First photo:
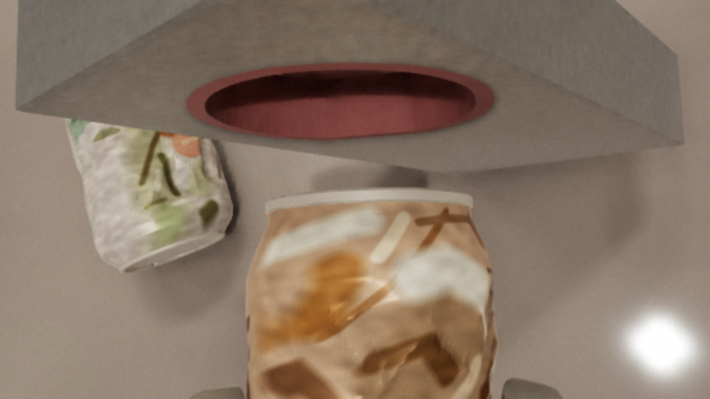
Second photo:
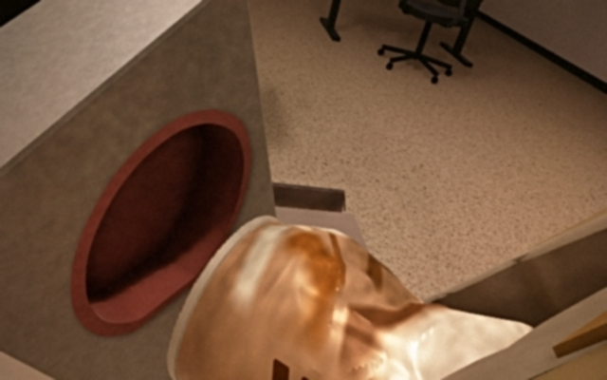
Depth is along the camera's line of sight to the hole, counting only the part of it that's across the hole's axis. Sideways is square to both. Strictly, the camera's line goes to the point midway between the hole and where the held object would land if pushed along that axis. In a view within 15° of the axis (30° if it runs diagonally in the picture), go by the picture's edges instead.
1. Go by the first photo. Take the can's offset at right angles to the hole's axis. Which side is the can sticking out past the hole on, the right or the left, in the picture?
right
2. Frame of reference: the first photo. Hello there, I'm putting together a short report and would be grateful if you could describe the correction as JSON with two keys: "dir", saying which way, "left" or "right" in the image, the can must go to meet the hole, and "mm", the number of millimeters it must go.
{"dir": "left", "mm": 6.2}
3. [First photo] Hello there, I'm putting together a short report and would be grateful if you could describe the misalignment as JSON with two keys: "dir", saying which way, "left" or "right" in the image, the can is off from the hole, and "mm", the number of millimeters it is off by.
{"dir": "right", "mm": 6.2}
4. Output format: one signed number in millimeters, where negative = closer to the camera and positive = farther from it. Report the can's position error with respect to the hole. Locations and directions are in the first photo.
15.6
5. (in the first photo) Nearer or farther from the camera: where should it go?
nearer
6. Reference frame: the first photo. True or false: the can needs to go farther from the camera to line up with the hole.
False
